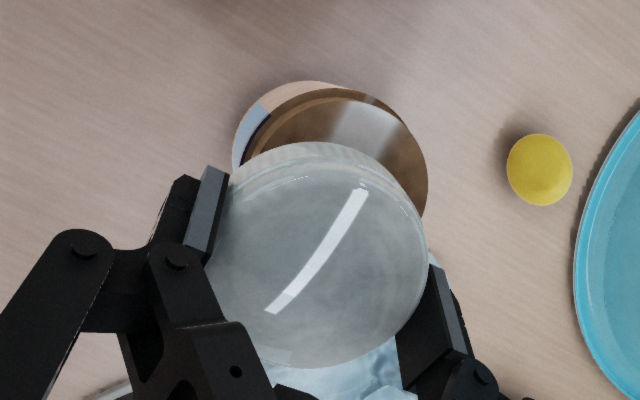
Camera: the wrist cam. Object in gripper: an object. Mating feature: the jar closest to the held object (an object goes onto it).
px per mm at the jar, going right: 2.9
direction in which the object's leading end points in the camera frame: [-0.13, -0.40, 0.91]
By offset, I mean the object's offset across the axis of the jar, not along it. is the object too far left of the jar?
yes
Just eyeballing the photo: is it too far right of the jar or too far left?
It's too far left.
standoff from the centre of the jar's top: 6 mm
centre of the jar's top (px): (341, 193)
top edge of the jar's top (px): (342, 99)
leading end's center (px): (309, 242)
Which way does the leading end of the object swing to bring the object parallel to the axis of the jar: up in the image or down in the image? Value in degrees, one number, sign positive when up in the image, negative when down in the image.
-7.8
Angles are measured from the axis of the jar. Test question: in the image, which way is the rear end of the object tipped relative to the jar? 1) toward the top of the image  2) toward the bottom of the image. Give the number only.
2
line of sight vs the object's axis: 28.7°
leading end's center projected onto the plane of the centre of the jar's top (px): (306, 237)
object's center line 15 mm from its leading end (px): (315, 266)
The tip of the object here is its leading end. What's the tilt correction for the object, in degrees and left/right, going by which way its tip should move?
3.7° left
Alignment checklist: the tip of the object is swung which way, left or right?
right
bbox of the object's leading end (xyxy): [201, 141, 412, 330]
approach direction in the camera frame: [-0.20, -0.26, 0.94]
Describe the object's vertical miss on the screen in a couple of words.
Too far down
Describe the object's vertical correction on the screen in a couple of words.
Move it up
